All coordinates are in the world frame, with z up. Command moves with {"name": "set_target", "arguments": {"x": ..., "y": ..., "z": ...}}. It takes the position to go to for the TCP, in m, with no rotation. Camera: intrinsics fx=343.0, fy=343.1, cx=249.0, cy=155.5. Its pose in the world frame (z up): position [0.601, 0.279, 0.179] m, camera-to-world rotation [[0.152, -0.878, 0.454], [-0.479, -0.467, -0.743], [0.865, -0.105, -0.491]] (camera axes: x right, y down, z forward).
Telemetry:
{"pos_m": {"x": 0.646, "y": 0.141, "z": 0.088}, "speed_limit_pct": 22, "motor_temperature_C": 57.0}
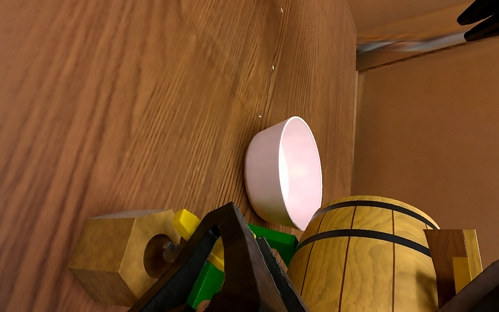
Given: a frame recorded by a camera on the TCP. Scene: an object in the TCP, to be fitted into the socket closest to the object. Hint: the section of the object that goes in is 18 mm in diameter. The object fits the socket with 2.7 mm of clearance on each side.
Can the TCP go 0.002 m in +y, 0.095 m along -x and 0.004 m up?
{"name": "set_target", "arguments": {"x": 0.551, "y": 0.143, "z": 0.092}}
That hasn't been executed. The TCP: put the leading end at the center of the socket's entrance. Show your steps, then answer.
Now at {"x": 0.646, "y": 0.141, "z": 0.088}
Move by {"x": -0.001, "y": 0.001, "z": -0.003}
x: 0.646 - 0.001 = 0.645
y: 0.141 + 0.001 = 0.142
z: 0.088 - 0.003 = 0.085
Answer: {"name": "set_target", "arguments": {"x": 0.645, "y": 0.142, "z": 0.085}}
